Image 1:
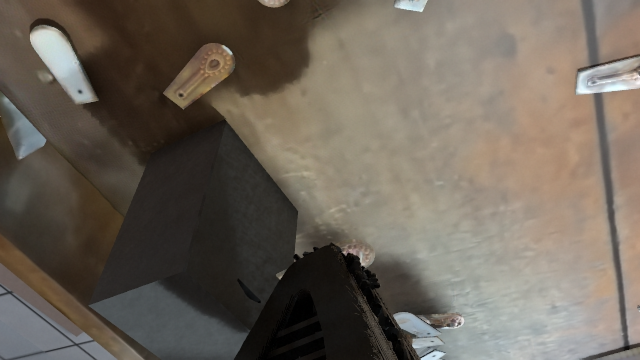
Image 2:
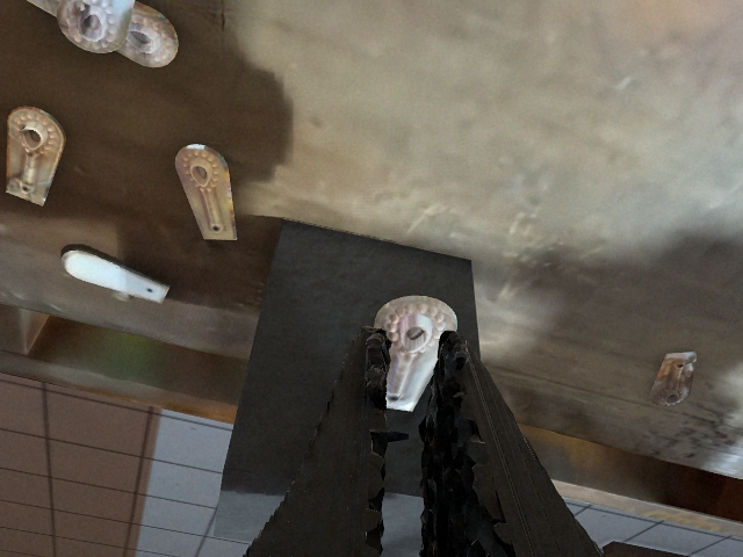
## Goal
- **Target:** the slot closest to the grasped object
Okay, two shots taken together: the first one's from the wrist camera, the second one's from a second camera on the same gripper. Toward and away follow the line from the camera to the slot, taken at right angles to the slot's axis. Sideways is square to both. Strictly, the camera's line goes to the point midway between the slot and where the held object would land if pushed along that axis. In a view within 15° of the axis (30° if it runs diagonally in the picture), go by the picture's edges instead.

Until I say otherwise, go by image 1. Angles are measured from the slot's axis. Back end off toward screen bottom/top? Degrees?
Toward screen top, 3°
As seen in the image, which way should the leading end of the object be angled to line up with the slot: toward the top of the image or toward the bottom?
top
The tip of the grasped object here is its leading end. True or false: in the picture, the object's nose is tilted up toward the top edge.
False
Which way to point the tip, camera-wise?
Toward the camera.
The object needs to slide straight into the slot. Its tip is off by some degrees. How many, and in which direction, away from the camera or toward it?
3 degrees, away from the camera.
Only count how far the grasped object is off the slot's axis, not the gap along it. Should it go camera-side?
No.
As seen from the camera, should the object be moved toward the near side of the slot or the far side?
far
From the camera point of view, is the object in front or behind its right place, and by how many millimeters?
In front, 2.3 mm
